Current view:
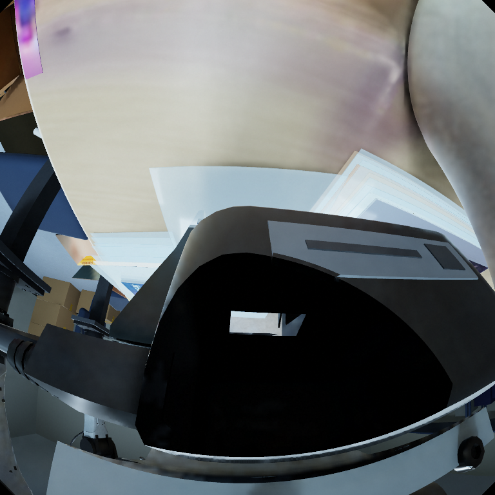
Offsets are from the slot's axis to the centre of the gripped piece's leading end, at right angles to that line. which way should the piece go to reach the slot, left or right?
right

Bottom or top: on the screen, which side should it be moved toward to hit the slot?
bottom

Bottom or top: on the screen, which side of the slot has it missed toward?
top

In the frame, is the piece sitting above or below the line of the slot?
Above

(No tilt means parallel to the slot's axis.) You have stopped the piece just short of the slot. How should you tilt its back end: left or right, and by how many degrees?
Left, 4°
